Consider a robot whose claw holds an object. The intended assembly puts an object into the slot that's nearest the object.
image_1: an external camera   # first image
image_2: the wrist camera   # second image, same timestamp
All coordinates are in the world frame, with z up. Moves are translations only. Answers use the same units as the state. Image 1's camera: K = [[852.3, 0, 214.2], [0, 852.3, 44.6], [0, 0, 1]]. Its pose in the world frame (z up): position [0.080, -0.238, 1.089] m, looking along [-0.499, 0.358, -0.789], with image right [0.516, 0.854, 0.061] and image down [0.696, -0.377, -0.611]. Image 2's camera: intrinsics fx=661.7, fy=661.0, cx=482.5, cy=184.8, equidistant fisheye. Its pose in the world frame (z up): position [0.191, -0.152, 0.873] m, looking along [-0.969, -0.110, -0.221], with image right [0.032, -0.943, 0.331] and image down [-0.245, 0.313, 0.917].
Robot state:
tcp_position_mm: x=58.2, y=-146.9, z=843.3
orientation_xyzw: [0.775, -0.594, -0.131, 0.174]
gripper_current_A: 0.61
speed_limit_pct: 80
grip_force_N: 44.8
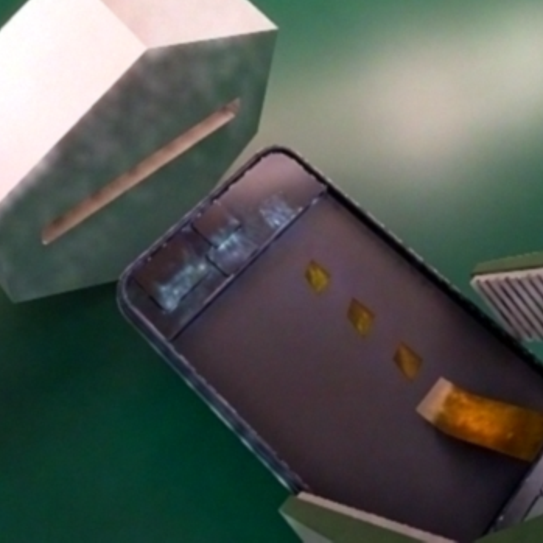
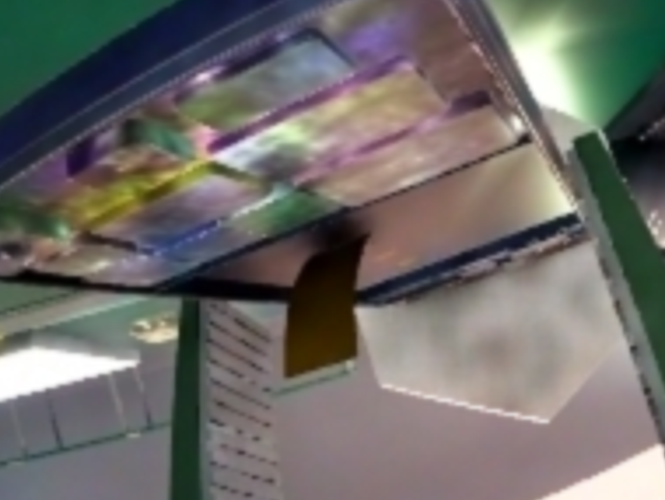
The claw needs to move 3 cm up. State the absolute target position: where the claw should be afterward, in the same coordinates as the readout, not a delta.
x=58.2, y=-146.9, z=873.3
